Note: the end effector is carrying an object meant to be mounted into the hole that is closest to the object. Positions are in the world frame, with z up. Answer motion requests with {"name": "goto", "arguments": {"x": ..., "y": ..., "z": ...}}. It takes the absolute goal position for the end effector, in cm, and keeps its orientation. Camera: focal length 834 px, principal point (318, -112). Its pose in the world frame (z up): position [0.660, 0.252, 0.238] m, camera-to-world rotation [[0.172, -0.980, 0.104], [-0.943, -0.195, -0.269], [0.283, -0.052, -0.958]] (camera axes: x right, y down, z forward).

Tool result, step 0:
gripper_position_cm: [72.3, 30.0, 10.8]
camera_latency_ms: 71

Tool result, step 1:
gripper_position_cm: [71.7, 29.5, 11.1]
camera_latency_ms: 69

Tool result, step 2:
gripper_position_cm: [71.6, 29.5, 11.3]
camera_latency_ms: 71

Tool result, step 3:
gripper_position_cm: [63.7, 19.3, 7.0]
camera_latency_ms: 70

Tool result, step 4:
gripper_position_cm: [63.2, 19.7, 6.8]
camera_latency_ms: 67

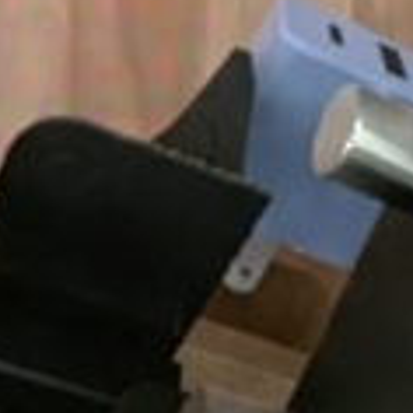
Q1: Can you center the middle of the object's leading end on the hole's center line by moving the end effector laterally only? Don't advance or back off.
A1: {"name": "goto", "arguments": {"x": 63.1, "y": 19.1, "z": 6.8}}

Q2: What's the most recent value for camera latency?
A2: 67 ms

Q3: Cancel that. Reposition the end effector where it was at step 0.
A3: {"name": "goto", "arguments": {"x": 72.3, "y": 30.0, "z": 10.8}}
